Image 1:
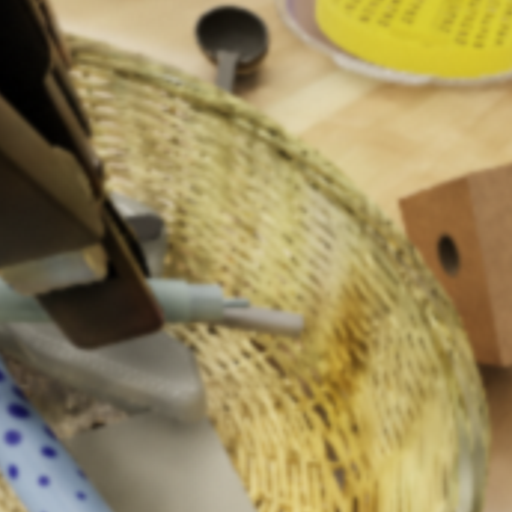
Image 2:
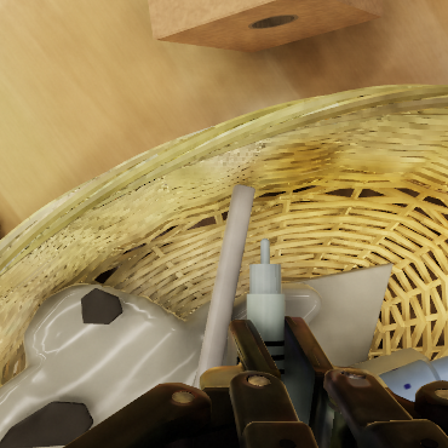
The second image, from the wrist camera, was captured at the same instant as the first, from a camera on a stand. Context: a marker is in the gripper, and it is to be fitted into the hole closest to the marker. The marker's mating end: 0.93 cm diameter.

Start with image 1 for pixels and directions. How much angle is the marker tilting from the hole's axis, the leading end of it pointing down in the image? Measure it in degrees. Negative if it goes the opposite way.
16
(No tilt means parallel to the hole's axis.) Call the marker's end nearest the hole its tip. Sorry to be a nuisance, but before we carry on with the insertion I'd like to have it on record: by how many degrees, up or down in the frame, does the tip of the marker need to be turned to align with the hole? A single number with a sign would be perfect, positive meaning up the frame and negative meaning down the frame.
+16°
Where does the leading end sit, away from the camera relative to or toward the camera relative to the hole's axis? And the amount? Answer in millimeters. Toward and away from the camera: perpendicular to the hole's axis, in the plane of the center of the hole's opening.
away, 9.5 mm
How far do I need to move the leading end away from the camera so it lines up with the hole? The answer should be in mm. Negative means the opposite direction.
-9.5
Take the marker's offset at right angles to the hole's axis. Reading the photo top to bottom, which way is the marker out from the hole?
Toward the top
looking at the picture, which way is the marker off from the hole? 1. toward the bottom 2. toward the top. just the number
2
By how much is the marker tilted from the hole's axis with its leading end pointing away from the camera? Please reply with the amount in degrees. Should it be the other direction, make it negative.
3
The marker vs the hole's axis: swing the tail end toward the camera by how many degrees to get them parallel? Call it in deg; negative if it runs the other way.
-3
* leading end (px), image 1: (250, 303)
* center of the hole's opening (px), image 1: (448, 255)
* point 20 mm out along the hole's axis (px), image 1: (390, 271)
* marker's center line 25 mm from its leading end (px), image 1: (152, 301)
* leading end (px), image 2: (265, 237)
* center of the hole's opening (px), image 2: (273, 22)
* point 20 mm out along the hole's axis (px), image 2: (281, 96)
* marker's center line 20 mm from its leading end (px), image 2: (265, 305)
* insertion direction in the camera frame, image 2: [-0.14, -0.98, -0.16]
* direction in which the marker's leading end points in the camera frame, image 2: [0.00, -1.00, 0.08]
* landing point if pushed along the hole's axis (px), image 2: (240, 30)
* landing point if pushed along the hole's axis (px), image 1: (432, 253)
